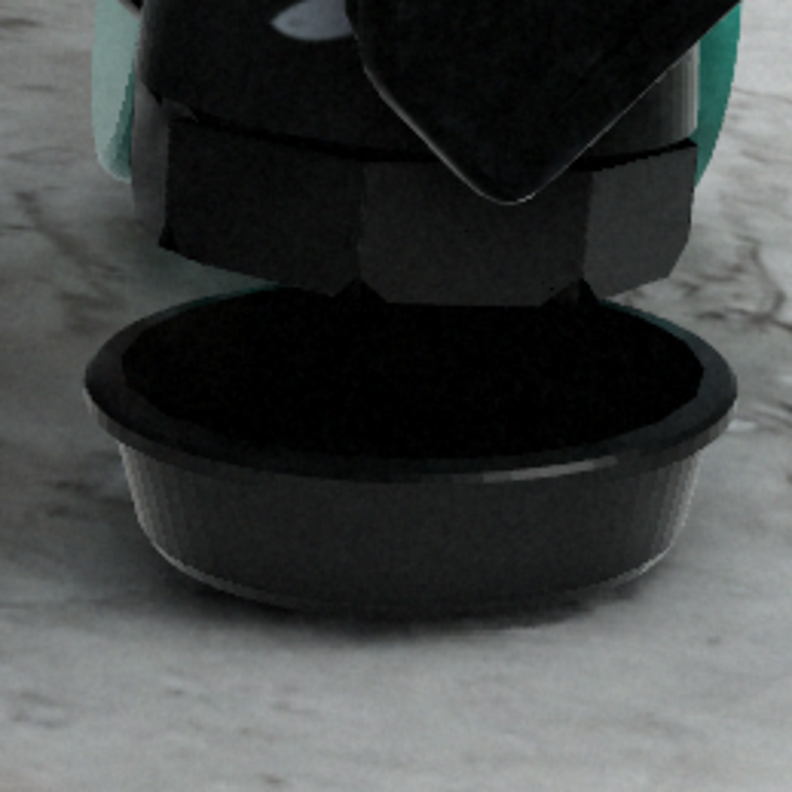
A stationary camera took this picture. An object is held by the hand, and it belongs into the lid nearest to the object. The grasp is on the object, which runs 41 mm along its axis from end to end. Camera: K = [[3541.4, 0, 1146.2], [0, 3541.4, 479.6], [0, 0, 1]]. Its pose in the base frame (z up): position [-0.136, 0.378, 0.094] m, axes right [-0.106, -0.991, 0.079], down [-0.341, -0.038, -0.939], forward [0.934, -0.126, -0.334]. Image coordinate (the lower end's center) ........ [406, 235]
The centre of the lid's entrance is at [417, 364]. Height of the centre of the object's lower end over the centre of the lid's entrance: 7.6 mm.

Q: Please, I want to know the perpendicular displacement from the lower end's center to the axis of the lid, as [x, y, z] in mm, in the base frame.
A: [0.0, -0.6, 0.0]
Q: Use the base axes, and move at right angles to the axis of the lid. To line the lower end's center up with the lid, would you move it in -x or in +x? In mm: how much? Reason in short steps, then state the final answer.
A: Move right ≈ 0.6 mm, along [0.08, -1.00, 0.00]
Move away from the camera ≈ 0.0 mm, along [1.00, 0.08, 0.00]
x: 0.6 × 0.08 + 0.0 × 1.0 = 0.0 mm
Answer: 0.0 mm
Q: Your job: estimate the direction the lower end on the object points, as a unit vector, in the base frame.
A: [-0.04, 0.07, -1.00]
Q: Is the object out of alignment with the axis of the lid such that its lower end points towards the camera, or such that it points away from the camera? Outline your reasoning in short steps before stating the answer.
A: If it were straight, the object would be seen about 74° from end-on
It's seen about 76° from end-on
Its top leans 76 - 74 = 2° away from the camera, so its lower end points towards the camera
Answer: Towards
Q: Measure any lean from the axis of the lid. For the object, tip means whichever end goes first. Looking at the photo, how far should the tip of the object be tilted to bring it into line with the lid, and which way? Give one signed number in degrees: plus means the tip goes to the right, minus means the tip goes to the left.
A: 4°
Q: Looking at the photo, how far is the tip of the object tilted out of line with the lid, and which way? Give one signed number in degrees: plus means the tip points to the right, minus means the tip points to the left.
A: -4°
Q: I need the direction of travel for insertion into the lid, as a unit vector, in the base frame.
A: [0.00, 0.00, -1.00]
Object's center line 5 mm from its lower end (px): [414, 148]
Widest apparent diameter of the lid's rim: 580 px
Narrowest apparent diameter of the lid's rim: 178 px
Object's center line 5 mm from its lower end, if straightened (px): [407, 149]
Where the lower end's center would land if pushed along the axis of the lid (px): [405, 364]
